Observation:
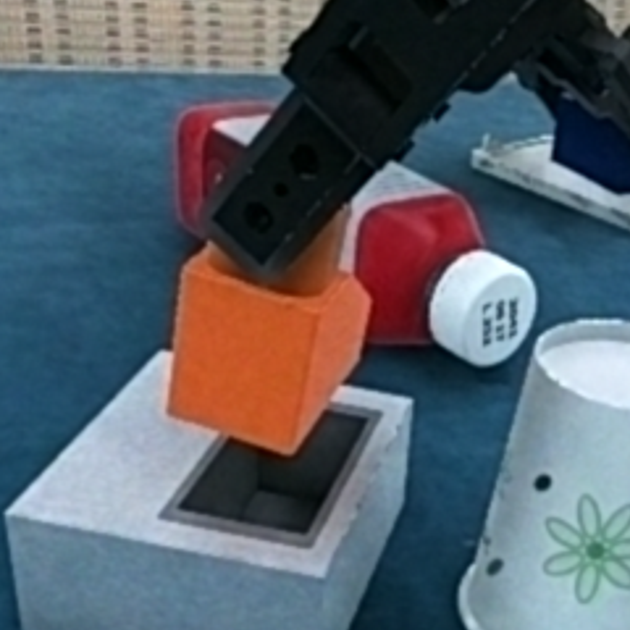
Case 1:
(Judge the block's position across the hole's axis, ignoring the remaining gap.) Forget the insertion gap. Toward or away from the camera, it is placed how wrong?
Too much toward the camera

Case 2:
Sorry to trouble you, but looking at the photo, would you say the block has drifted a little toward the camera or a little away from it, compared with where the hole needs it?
toward

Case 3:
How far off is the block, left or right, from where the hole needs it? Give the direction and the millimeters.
3.1 mm left

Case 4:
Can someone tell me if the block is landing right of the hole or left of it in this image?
It's landing left of it.

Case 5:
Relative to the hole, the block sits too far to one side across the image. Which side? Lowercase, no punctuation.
left

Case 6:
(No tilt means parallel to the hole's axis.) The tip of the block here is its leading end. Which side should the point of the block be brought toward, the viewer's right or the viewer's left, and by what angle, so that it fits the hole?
The viewer's right, 8°

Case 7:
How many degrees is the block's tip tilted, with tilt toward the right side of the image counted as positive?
-8°
